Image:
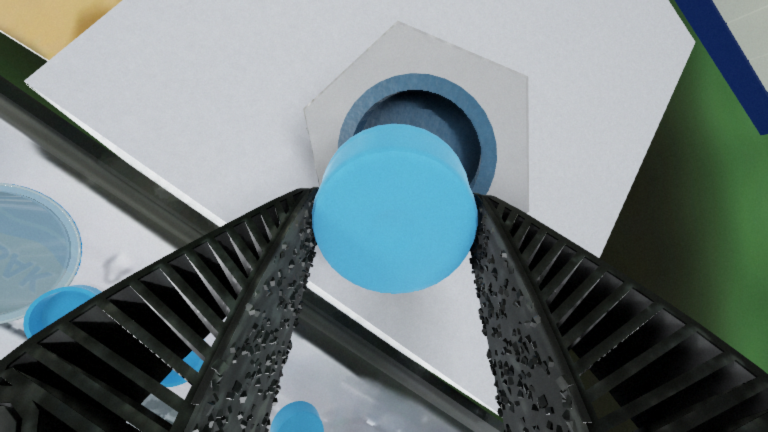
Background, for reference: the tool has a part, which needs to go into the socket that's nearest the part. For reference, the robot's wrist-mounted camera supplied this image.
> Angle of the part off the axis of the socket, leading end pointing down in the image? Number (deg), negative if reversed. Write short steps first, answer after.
Leading end at [394, 196]
10 mm back along its center line: [394, 216]
If it were straight, that would be at [384, 211]
The difference has a component of 4.5 px down in the image
At about 4.52 px/mm, that's 4.5 / 4.52 = 1.0 mm
Its tail end leans asin(1.0 / 10) = 6° that way, so its leading end points up in the image
Answer: -6

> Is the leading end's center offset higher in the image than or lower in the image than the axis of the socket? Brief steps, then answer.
Leading end at [394, 196], socket at [413, 159]
Gap along the axis ≈ 26.4 mm
Pushed straight in, it lands at [412, 169]
Its miss has a component of 10.2 px down in the image
Scale that way ≈ 3.32 px/mm
Offset = 10.2 / 3.32 = 3.1 mm
Answer: lower

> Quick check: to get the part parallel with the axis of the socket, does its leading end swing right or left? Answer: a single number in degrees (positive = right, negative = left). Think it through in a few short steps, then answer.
Leading end at [394, 196]
10 mm back along its center line: [394, 216]
If it were straight, that would be at [384, 211]
The difference has a component of 9.5 px right
At about 4.74 px/mm, that's 9.5 / 4.74 = 2.0 mm
Its tail end leans asin(2.0 / 10) = 12° that way, so its leading end points left
Answer: 12
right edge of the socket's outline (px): [480, 162]
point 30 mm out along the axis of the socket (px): [391, 188]
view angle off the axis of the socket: 15 deg
